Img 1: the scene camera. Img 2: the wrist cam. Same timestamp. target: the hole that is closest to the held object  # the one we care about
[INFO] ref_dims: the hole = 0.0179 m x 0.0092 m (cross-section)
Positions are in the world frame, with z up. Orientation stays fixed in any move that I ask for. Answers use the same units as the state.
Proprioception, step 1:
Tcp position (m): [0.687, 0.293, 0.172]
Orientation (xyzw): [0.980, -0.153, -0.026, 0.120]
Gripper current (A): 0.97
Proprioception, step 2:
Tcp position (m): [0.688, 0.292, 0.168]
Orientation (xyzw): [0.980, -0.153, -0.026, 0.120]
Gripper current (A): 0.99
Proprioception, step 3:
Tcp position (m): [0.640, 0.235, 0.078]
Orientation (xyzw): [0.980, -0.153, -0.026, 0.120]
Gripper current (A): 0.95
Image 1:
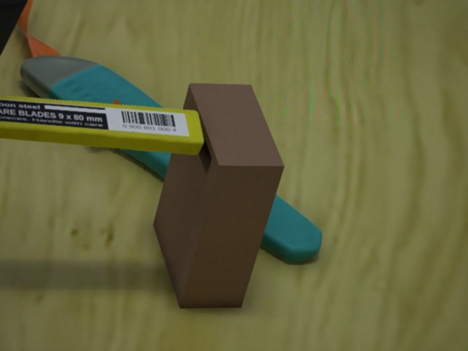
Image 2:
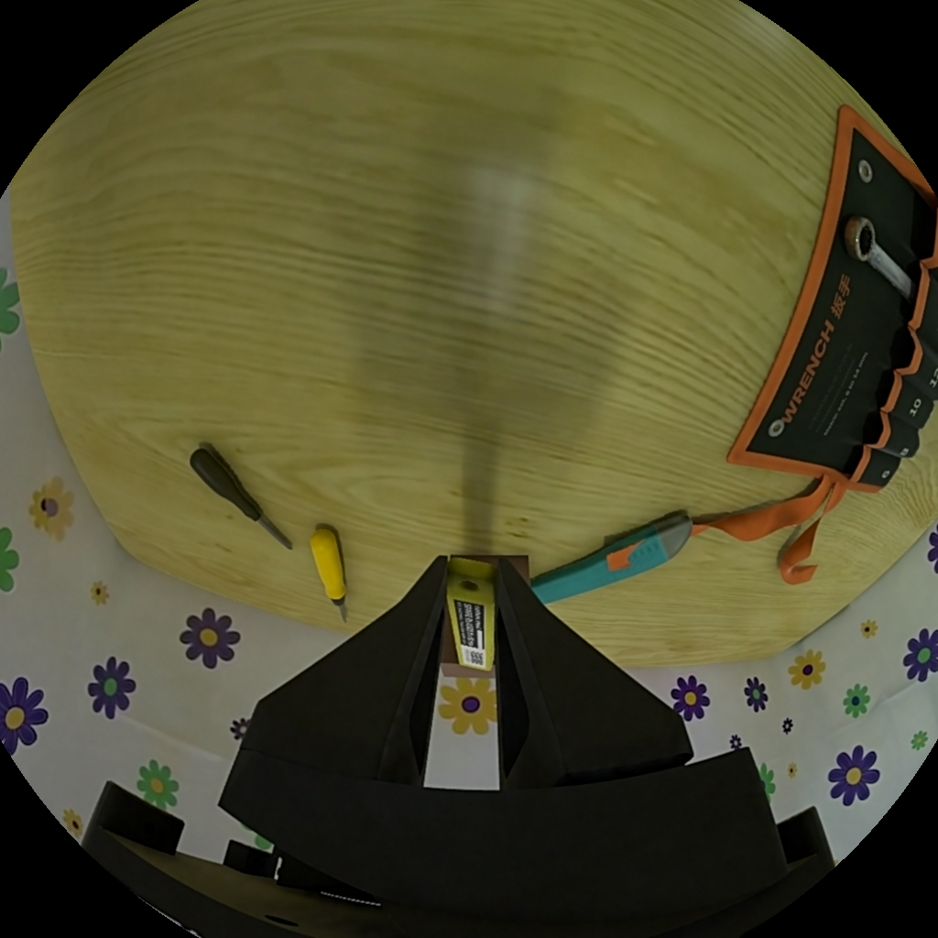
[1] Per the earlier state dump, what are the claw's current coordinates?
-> [0.640, 0.235, 0.078]
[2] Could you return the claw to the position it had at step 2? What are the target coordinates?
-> [0.688, 0.292, 0.168]
